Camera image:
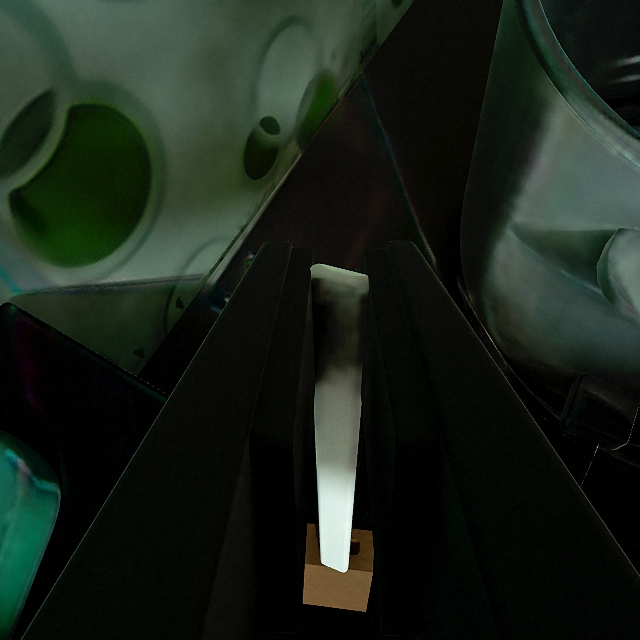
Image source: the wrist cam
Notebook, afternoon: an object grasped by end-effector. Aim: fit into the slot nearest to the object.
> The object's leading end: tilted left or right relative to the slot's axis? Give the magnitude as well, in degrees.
1° right
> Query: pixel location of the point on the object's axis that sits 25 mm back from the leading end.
(335, 529)
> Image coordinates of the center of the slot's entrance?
(344, 545)
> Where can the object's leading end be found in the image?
(334, 562)
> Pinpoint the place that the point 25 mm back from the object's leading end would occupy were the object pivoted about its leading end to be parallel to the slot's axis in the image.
(336, 520)
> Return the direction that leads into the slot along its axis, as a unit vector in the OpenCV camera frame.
[0.00, 0.75, 0.66]
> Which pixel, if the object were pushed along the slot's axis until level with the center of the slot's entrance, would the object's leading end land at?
(334, 566)
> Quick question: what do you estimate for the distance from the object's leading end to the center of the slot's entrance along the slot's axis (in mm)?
2.4
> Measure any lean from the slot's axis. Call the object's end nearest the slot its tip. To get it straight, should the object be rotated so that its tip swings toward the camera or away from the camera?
Toward the camera
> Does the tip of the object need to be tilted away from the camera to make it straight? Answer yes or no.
no
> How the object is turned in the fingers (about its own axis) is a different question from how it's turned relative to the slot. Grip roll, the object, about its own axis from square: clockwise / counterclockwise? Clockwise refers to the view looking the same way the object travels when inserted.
clockwise
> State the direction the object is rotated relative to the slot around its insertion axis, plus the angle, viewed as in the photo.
clockwise, 15°
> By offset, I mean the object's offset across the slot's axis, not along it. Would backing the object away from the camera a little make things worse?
No
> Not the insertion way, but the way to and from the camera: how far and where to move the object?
6.1 mm farther from the camera
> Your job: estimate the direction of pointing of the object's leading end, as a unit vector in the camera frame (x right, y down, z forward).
[0.02, 0.68, 0.73]
